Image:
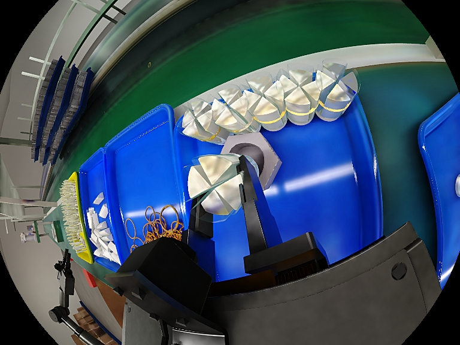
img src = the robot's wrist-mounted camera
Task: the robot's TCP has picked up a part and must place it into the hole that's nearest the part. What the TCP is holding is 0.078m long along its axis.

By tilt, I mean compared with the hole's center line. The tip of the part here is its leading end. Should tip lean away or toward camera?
toward
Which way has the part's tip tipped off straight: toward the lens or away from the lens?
Away from the lens, by 5.0°.
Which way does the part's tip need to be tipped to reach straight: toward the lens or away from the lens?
Toward the lens, by 5.0°.
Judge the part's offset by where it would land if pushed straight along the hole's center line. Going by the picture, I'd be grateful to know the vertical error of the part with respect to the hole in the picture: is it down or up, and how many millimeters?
Down, 11.1 mm
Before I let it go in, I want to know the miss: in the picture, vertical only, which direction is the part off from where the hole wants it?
Down
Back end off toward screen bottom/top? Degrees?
Toward screen bottom, 8.6°
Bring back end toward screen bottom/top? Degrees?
Toward screen top, 8.6°
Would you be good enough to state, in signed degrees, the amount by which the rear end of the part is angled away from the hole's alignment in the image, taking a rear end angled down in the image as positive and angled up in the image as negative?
+8.6°
